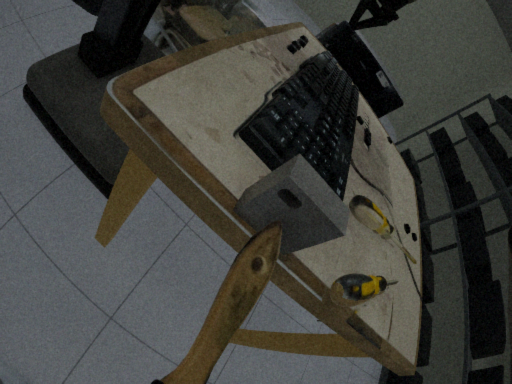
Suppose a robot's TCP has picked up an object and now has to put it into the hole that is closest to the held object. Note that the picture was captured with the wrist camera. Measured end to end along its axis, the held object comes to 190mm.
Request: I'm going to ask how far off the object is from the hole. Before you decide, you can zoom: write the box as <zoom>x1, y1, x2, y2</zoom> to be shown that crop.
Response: <zoom>210, 160, 360, 310</zoom>
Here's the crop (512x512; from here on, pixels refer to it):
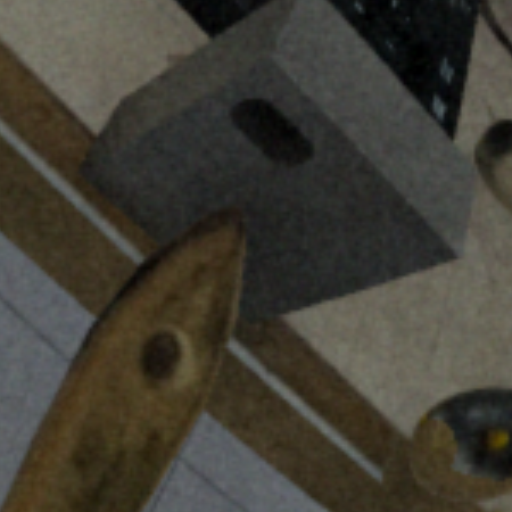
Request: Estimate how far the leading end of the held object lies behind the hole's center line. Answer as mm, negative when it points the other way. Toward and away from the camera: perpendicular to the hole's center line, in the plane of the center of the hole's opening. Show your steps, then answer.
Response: Leading end at (233, 210), hole at (271, 133)
Gap along the axis ≈ 11.7 mm
Pushed straight in, it lands at (252, 166)
Its miss has a component of 37.7 px away from the viewer
Scale that way ≈ 3.7 px/mm
Offset = 37.7 / 3.7 = 10.2 mm
Final answer: +10.2
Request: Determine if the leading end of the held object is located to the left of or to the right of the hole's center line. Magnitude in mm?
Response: 0.9 mm left
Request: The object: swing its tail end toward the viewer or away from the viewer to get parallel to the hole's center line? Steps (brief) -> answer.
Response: If it were straight, the object would be seen about 52° from end-on
It's seen about 55° from end-on
Its tail end leans 55 - 52 = 3° away from the viewer, so its leading end points toward the viewer
Final answer: Toward
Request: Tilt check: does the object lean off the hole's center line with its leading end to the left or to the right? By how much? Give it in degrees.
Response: 3° right
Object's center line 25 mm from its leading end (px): (175, 322)
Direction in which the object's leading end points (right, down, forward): [0.42, -0.66, 0.62]
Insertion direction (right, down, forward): [0.37, -0.64, 0.67]
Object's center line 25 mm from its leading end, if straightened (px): (183, 321)
